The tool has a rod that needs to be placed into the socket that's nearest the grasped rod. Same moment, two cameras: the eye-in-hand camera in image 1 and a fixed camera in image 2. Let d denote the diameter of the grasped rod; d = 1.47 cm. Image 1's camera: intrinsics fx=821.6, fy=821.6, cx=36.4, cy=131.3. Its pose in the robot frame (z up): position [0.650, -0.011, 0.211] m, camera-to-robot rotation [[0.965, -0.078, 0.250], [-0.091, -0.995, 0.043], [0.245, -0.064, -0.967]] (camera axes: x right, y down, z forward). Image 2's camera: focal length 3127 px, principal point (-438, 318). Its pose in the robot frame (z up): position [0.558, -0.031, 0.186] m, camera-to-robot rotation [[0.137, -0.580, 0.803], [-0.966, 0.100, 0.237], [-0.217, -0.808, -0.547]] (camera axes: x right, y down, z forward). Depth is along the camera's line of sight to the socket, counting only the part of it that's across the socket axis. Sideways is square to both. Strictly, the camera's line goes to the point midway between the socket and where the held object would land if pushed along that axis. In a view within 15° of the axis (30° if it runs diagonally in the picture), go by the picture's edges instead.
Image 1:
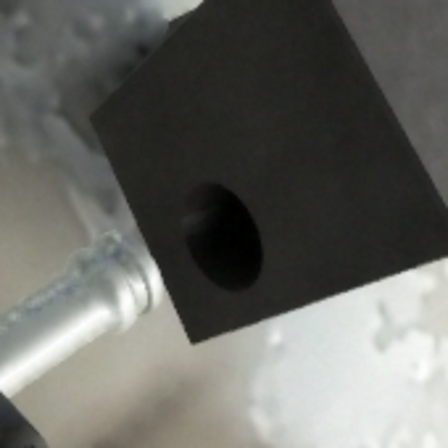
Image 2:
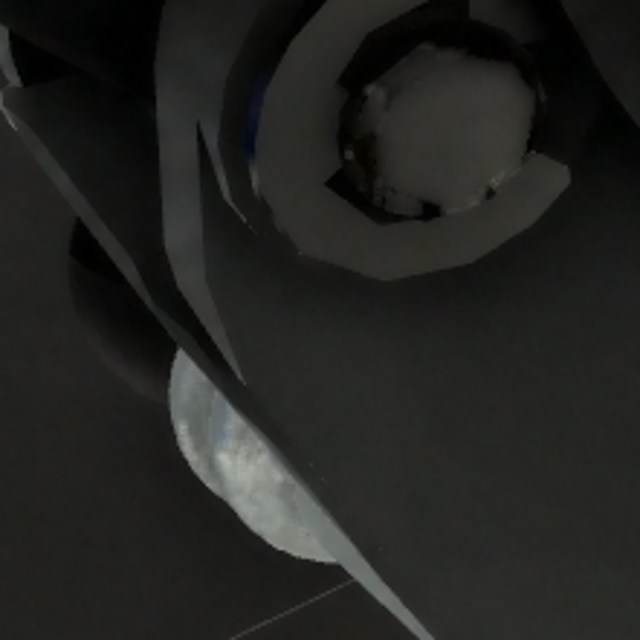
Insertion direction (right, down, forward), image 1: [0.85, -0.23, 0.48]
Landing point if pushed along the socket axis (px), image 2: (229, 262)
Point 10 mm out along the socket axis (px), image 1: (176, 253)
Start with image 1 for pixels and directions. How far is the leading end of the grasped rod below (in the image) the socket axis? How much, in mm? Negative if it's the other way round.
-0.4
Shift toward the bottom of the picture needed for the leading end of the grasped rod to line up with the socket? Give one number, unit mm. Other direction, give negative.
0.4
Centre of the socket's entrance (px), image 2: (236, 259)
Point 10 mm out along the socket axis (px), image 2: (267, 317)
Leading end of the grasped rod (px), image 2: (291, 376)
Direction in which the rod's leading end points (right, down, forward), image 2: [-0.17, -0.31, 0.94]
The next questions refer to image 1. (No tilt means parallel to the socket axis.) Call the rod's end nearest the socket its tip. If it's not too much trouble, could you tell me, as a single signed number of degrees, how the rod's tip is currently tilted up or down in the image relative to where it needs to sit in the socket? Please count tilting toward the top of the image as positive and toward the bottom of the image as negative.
+11°
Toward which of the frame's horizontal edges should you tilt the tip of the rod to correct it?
Toward the bottom edge
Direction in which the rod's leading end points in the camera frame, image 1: [0.79, -0.41, 0.46]
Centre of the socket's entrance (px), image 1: (220, 237)
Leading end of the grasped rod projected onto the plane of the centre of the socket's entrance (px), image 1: (219, 234)
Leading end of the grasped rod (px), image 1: (134, 267)
